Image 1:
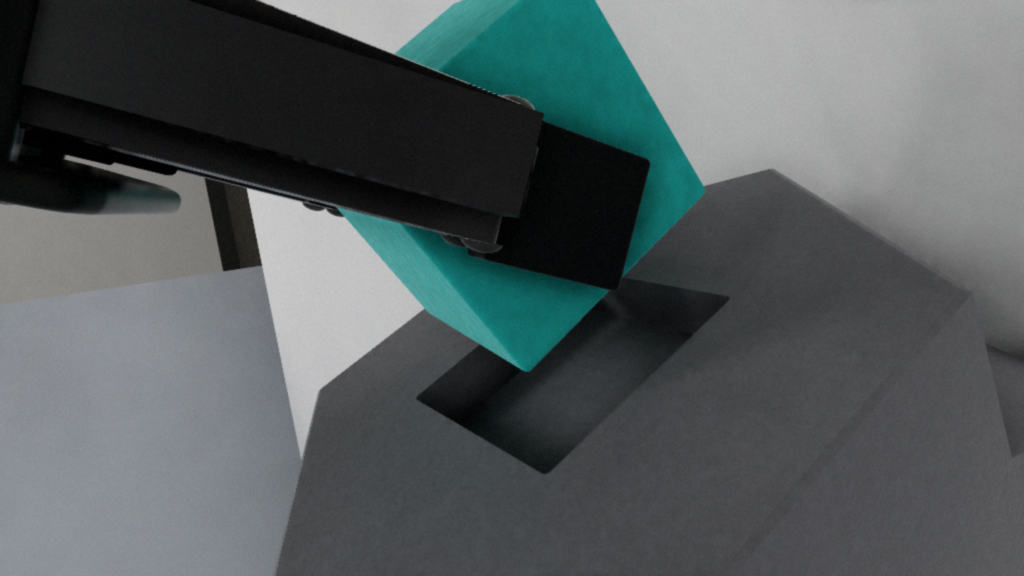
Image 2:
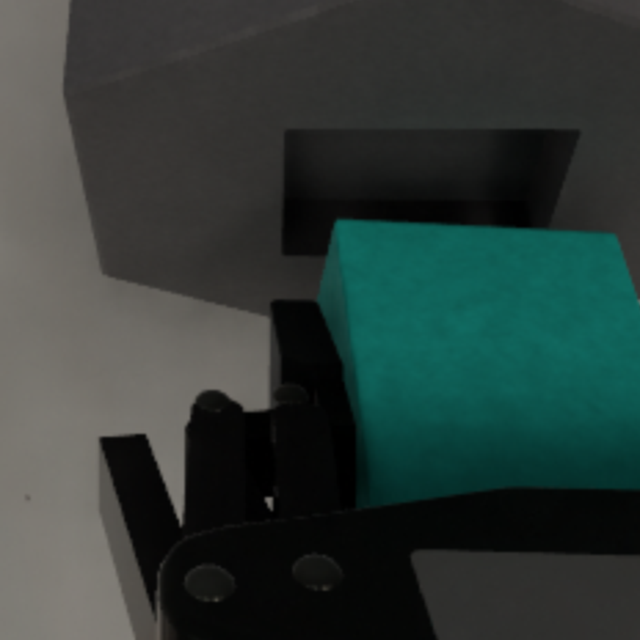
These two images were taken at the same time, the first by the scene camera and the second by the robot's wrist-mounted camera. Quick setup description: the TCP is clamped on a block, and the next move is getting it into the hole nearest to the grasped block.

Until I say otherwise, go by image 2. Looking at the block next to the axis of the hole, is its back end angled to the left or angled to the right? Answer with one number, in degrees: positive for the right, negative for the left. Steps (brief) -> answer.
Leading end at (448, 301)
20 mm back along its center line: (475, 432)
If it were straight, that would be at (468, 442)
The difference has a component of 7.7 px to the right
At about 7.42 px/mm, that's 7.7 / 7.42 = 1.0 mm
Its back end leans asin(1.0 / 20) = 3° that way, so its leading end points to the left
Answer: 3

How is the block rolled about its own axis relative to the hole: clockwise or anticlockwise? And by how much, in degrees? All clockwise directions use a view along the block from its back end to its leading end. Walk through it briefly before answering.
Across its leading end, its midline runs from (316, 294) to (581, 308)
Matched to the hole, that would run from (315, 303) to (584, 300)
So it's rolled about 6° clockwise
Answer: Clockwise, 6°

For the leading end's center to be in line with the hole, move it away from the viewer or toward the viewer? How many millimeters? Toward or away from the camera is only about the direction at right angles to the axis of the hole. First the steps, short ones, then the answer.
Image 2: leading end at (448, 301), hole at (418, 198)
Image 1: leading end at (555, 259), hole at (561, 351)
Let g be the gap along the axis, d the offset away from image 2's camera, and s the offset to the right in image 2
s ≈ 2.3 mm
In image 2 it looks 15.1 mm out along the axis: 0.89 g + 0.46 d = 15.1
In image 1 it looks 6.4 mm across the axis (right is positive): 0.83 d - 0.56 s = 6.4
Solving: g = 12.2 mm, d = 9.3 mm
Answer: Toward, 9.3 mm

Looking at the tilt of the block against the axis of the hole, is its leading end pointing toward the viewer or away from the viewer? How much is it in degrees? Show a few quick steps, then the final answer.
If it were straight, the block would be seen about 67° from end-on
It's seen about 59° from end-on
Its back end leans 67 - 59 = 8° toward the viewer, so its leading end points away from the viewer
Answer: Away, 8°

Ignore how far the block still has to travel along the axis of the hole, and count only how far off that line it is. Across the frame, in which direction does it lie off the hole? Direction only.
right

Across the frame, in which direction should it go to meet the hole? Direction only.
left

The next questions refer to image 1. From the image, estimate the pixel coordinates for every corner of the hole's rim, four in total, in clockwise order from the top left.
(414, 398), (571, 268), (732, 297), (545, 475)

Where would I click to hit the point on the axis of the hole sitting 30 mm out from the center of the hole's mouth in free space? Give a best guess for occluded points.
(480, 199)

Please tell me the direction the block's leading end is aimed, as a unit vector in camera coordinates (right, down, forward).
[0.56, 0.71, 0.43]

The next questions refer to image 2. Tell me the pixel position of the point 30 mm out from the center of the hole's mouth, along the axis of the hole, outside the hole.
(445, 401)

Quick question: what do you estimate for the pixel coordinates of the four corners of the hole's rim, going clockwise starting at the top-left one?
(284, 129), (582, 129), (537, 259), (281, 256)

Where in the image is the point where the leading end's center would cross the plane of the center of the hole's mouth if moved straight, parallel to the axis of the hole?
(437, 225)

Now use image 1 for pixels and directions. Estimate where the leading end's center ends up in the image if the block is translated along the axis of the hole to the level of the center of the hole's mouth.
(583, 316)
